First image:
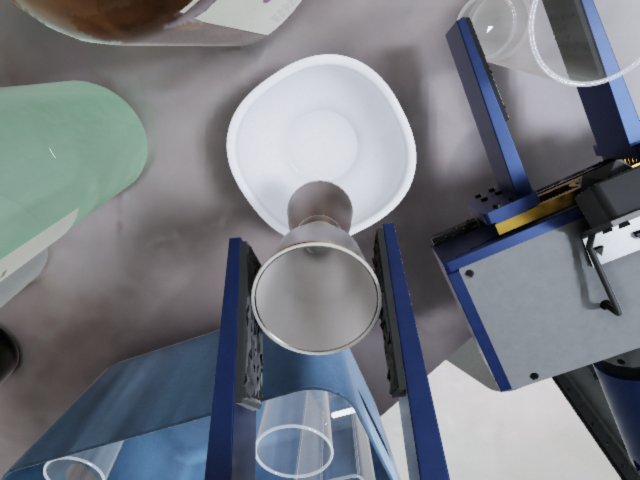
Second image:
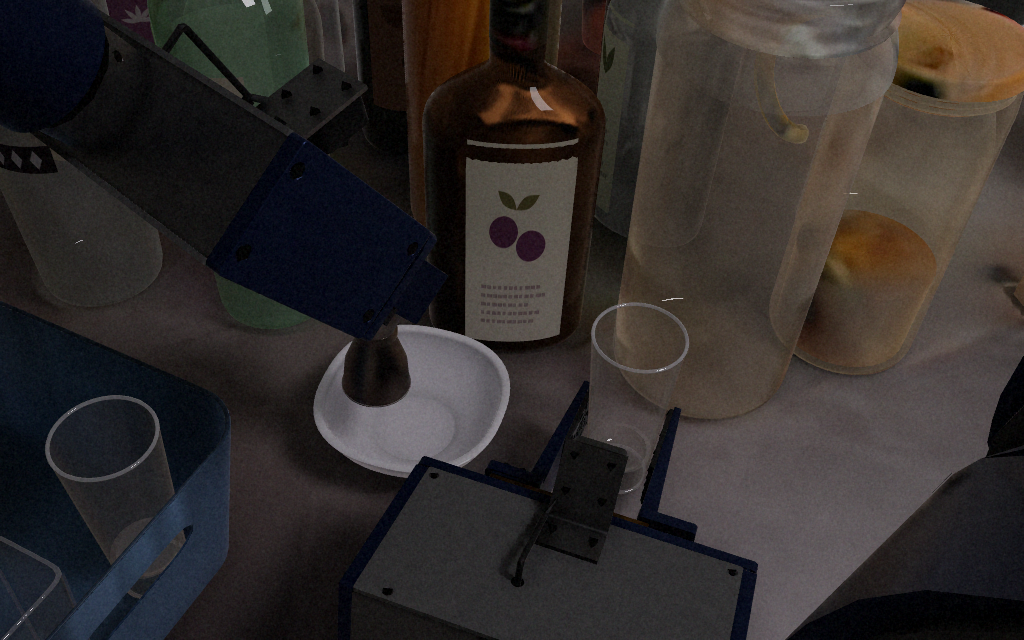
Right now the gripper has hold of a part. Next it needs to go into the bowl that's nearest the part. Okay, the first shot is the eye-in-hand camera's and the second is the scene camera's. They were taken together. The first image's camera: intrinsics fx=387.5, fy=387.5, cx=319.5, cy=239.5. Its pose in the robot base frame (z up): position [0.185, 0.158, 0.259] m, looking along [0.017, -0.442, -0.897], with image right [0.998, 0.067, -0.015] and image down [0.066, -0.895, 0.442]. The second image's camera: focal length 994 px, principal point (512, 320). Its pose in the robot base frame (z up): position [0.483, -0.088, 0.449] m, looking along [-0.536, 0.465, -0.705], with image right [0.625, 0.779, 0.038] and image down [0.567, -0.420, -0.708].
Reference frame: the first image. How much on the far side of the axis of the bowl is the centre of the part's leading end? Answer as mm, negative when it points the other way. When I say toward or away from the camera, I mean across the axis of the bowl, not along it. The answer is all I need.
22
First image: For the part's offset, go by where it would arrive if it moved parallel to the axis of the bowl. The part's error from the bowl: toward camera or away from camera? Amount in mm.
Away from camera, 22 mm.
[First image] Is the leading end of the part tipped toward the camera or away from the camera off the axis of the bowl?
away
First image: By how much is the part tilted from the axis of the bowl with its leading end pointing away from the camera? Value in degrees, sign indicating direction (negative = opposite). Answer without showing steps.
3
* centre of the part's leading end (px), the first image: (320, 212)
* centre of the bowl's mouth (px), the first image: (321, 159)
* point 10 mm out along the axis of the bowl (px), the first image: (321, 164)
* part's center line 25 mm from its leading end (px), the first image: (320, 230)
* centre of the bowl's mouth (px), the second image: (413, 392)
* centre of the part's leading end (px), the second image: (376, 382)
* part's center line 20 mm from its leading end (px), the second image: (376, 354)
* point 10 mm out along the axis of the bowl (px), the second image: (412, 380)
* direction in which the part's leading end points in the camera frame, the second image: [-0.08, 0.72, 0.69]
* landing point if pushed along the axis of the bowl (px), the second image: (379, 412)
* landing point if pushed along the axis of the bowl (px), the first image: (320, 196)
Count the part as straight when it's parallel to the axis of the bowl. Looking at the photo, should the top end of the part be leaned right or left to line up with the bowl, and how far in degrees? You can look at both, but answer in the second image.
Left, 3°
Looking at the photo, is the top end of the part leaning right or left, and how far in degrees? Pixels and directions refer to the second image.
Right, 3°
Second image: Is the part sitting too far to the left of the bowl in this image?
Yes
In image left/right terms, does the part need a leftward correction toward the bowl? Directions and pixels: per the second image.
No
